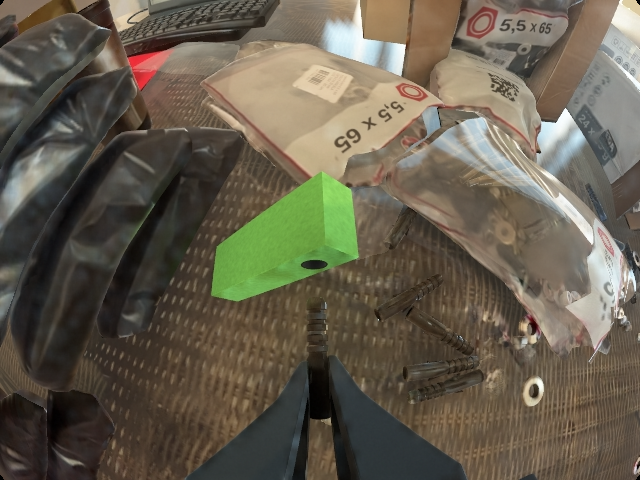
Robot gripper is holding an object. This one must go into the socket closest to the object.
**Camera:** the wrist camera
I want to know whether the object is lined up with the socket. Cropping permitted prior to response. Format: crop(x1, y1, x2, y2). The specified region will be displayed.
crop(230, 240, 400, 410)
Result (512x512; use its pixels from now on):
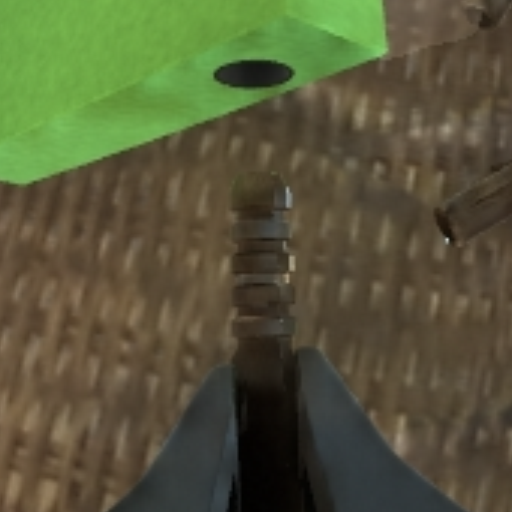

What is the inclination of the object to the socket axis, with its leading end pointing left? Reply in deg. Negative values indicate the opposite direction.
0
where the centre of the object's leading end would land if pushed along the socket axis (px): (256, 95)
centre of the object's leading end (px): (258, 174)

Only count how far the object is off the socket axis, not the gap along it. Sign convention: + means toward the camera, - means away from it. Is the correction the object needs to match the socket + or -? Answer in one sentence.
The correction is +.

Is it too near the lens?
No

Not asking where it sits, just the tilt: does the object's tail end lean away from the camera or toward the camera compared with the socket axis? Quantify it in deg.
4 degrees away
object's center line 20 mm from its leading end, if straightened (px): (263, 310)
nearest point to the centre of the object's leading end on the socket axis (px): (256, 159)
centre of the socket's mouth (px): (253, 74)
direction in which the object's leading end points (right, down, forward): [-0.04, -0.92, 0.39]
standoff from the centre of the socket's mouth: 12.4 mm
